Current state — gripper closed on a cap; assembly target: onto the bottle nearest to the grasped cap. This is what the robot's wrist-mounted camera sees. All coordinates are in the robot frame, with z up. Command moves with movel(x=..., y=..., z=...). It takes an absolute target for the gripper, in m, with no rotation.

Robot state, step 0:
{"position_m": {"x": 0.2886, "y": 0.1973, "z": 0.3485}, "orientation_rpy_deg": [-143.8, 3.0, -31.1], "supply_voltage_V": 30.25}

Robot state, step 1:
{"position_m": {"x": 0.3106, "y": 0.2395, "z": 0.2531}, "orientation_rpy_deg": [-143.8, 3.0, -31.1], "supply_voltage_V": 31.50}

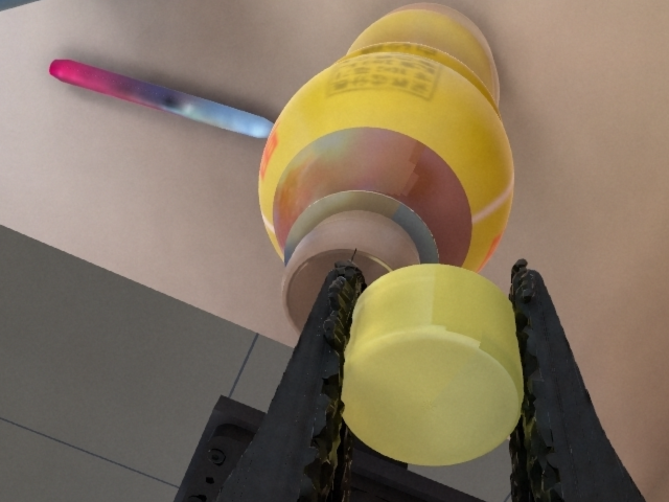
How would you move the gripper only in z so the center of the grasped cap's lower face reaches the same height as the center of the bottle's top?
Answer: movel(x=0.3106, y=0.2395, z=0.2460)
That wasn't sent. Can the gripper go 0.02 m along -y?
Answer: movel(x=0.3106, y=0.2195, z=0.2531)
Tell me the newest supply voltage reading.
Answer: 31.50 V
